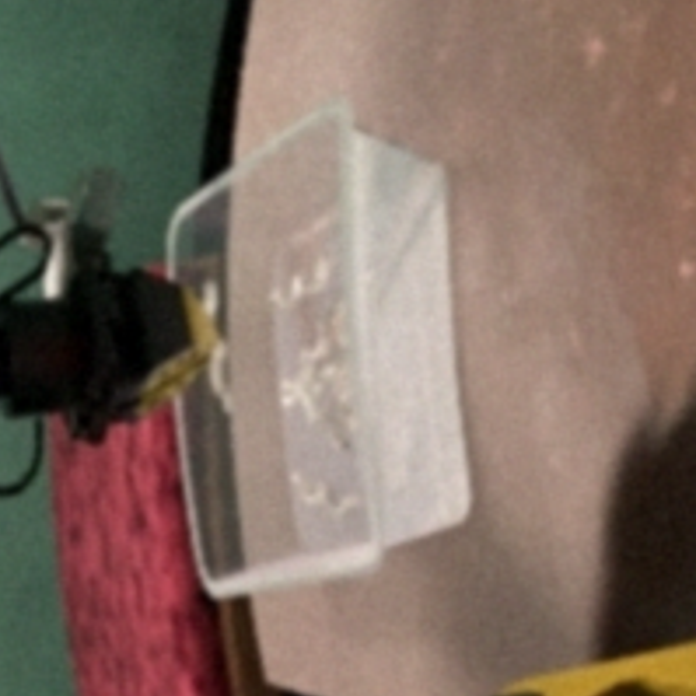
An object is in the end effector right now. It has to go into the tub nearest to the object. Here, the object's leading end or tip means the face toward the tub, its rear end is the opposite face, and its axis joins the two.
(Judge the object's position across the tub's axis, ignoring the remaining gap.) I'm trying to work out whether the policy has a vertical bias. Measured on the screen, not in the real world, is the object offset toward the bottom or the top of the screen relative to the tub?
Top
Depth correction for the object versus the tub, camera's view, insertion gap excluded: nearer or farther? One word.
nearer
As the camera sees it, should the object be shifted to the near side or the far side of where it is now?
the near side
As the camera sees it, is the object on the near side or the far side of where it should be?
the far side
